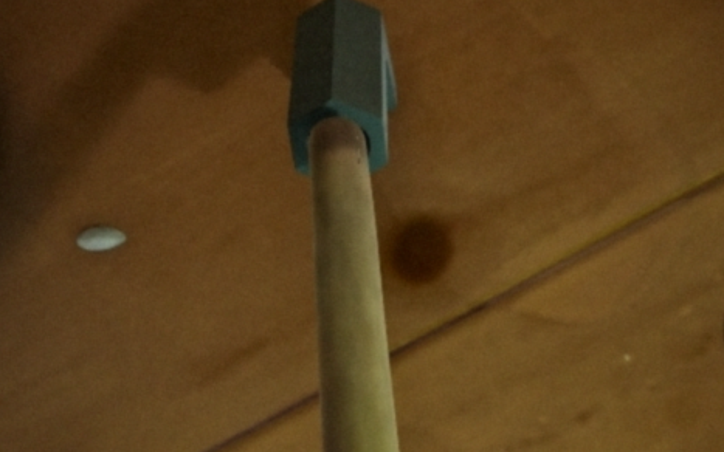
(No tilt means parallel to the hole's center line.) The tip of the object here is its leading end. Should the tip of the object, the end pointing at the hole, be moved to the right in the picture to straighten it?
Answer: Yes
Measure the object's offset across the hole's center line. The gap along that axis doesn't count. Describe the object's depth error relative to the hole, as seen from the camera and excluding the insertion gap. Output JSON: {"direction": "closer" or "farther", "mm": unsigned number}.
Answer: {"direction": "closer", "mm": 6.6}
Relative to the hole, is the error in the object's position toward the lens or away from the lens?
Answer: Toward the lens
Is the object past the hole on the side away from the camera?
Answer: No
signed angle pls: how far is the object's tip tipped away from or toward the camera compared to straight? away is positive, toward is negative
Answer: -3°
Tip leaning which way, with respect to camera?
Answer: Toward the camera.
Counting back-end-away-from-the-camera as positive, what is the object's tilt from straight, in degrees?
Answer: 3 degrees
